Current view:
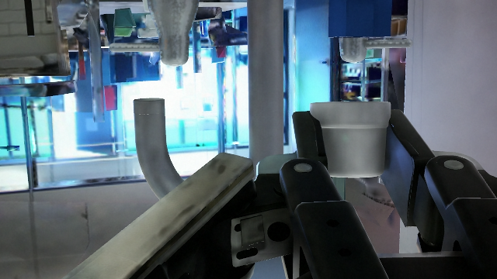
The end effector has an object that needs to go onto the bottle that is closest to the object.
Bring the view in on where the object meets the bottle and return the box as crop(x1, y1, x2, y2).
crop(230, 0, 470, 240)
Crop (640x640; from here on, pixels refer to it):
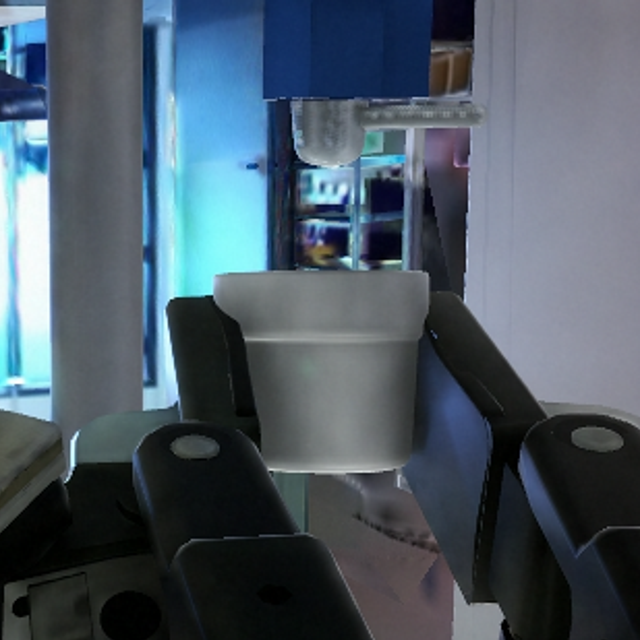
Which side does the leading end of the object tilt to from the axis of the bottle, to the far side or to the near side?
far side
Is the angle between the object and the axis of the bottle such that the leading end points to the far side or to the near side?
far side
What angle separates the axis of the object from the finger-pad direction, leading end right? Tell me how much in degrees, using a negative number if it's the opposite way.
+1
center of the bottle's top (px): [344, 99]
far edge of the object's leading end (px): [320, 277]
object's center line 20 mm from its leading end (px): [318, 439]
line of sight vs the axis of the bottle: 89°
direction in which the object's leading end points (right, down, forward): [0.00, -1.00, -0.03]
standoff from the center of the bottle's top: 21 mm
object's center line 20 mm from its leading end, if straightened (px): [316, 436]
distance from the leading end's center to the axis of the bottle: 3 mm
